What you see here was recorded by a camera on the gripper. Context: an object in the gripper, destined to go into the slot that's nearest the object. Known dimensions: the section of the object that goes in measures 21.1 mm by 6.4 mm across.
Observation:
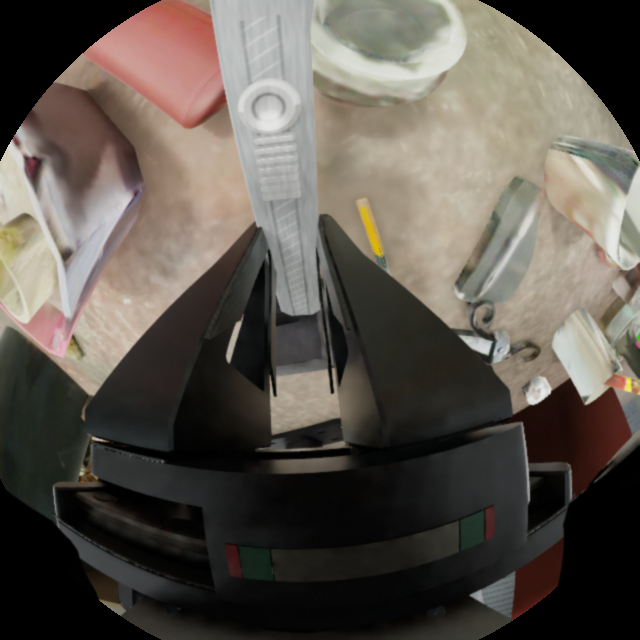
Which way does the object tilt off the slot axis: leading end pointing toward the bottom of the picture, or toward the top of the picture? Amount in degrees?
Down, 11°
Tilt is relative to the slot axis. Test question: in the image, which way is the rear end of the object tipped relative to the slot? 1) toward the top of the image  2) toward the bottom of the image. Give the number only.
1
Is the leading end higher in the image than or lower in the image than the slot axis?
Higher
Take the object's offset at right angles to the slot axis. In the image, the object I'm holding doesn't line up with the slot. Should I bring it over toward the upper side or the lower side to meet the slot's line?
lower
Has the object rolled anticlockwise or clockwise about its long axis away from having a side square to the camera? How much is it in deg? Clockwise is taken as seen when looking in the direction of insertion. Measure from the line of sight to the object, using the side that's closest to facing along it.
Clockwise, 6°
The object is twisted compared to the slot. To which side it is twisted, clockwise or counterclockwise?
Clockwise
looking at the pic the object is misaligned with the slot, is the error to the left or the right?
to the right
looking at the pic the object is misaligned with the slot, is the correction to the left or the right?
to the left
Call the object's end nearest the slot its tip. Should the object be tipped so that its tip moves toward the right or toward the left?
Its tip should move toward the right.
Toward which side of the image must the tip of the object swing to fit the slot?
Right
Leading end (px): [301, 310]
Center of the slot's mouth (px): [280, 318]
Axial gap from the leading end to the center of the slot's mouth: 3.3 mm
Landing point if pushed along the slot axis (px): [303, 312]
